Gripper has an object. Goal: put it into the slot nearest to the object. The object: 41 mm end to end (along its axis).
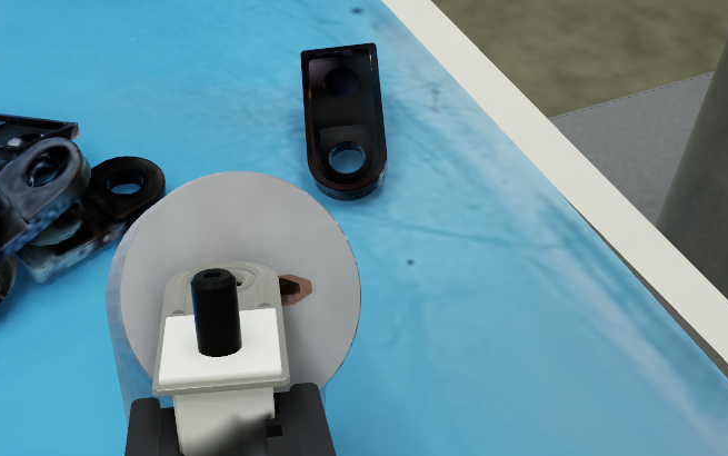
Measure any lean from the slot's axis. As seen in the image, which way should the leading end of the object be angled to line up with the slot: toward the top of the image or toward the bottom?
bottom

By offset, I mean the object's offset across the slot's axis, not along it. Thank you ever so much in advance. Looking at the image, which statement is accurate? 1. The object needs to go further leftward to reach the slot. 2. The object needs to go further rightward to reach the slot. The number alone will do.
2

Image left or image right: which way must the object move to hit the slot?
Image right

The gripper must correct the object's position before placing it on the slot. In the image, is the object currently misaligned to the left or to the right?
To the left

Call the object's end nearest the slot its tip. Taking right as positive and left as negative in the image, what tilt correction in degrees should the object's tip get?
-11°

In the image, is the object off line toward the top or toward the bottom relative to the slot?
Toward the top

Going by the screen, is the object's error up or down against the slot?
The error is up on the screen.

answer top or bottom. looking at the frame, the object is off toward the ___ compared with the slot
top
